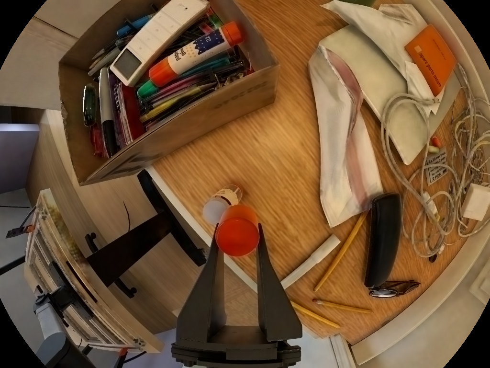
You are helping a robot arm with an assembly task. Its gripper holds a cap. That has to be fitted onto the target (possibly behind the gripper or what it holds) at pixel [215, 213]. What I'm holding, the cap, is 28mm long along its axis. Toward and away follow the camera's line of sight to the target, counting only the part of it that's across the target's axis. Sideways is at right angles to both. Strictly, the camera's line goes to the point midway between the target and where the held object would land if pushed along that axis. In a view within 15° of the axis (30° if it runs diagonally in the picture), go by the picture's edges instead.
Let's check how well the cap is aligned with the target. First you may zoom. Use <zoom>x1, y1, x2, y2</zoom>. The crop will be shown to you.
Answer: <zoom>190, 150, 320, 280</zoom>
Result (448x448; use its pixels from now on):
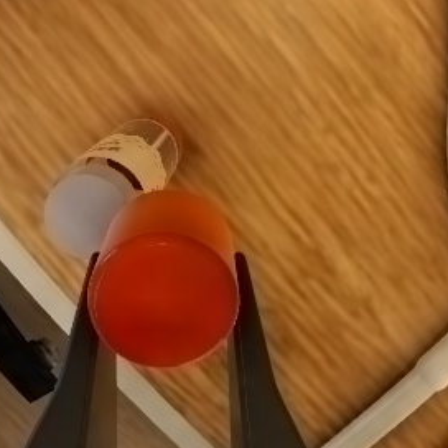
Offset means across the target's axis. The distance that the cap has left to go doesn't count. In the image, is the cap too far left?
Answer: No
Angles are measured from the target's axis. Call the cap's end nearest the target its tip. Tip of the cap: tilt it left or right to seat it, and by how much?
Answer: Right by 5°
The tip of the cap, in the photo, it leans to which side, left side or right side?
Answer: left
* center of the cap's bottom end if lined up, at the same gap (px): [67, 242]
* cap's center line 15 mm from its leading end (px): [167, 278]
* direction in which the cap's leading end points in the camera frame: [-0.01, -0.17, 0.99]
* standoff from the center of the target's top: 17.6 mm
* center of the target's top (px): [86, 217]
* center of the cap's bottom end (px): [169, 249]
